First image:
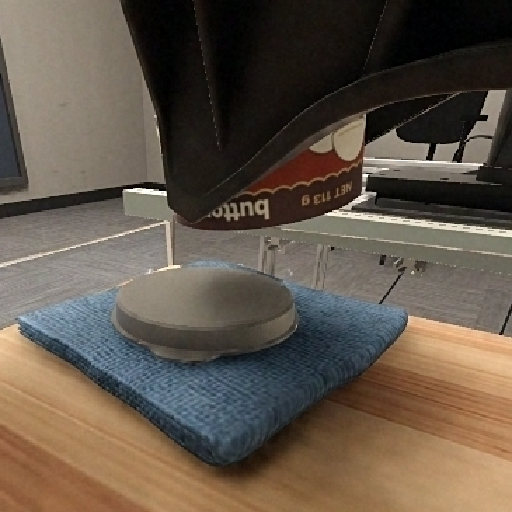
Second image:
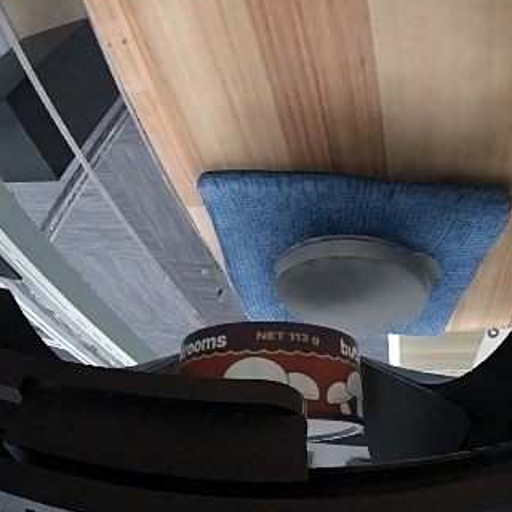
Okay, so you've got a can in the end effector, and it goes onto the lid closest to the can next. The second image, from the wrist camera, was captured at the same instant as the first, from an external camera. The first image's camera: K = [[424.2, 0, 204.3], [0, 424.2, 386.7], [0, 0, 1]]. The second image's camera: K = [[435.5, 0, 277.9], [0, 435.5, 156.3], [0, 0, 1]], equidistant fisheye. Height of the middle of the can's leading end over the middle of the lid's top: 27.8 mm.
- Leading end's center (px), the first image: (264, 198)
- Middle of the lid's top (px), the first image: (205, 291)
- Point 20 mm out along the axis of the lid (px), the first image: (205, 232)
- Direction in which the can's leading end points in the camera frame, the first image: [0.16, 0.79, 0.60]
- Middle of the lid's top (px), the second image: (350, 301)
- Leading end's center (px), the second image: (269, 353)
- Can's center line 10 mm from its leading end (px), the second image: (269, 379)
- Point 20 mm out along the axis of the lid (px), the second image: (345, 346)
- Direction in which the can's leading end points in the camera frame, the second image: [0.00, -0.72, 0.70]
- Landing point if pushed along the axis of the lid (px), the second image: (283, 291)
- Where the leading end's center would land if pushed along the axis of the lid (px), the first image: (258, 275)
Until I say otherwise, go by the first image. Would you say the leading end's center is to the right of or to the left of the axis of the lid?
Right
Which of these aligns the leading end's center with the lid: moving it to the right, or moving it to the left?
Left
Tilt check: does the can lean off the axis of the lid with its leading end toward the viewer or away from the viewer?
Away
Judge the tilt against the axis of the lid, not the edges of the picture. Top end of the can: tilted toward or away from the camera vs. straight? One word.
toward
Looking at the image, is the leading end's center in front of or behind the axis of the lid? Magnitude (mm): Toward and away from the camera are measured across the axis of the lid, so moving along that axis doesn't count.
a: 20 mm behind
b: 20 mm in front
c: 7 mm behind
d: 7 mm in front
a
